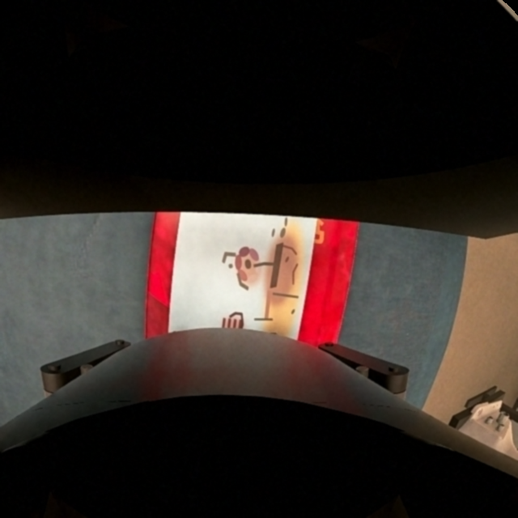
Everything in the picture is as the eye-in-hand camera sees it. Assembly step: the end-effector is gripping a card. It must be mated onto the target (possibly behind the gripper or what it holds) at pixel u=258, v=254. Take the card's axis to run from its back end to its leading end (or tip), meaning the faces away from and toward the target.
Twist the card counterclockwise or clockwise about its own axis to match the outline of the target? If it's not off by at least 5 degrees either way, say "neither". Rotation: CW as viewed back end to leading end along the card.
neither
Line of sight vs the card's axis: 7.8 degrees
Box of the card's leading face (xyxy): [168, 182, 318, 348]
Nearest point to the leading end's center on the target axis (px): (260, 254)
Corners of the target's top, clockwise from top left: (195, 115), (351, 149), (314, 376), (161, 364)

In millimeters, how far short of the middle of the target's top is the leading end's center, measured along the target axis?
Can't tell exactly when looking along the axis: roughly 0 to 13 mm. A look from the side would help.

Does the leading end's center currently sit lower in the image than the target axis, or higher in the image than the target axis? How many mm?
10.2 mm lower
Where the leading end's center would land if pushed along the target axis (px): (241, 268)
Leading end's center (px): (242, 270)
